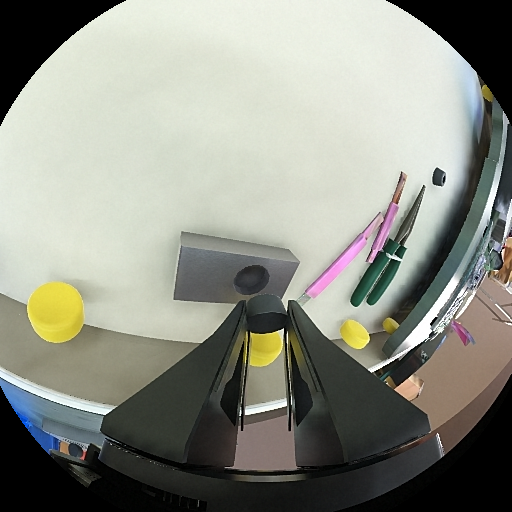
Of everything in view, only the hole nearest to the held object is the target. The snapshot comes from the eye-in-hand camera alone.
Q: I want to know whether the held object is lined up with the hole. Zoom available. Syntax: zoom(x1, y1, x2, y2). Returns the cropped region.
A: zoom(200, 230, 310, 340)
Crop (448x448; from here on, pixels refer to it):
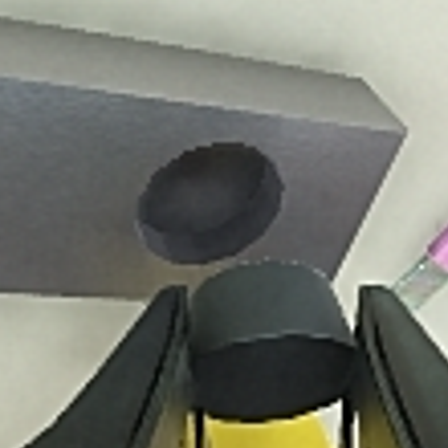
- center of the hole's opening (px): (211, 207)
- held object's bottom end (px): (259, 298)
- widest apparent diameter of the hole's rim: 154 px
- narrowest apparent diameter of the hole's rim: 113 px
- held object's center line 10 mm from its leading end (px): (268, 370)
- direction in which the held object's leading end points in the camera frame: [-0.09, -0.69, 0.72]
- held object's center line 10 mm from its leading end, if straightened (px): (289, 357)
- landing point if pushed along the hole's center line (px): (211, 205)

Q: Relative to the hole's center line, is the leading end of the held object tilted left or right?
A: right

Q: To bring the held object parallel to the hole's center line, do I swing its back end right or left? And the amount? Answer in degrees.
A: 16° right

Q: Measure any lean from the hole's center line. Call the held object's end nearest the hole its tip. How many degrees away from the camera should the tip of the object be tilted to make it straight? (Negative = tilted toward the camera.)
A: 6°

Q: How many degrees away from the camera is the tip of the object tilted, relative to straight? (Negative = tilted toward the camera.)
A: -6°
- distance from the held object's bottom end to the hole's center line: 0 mm
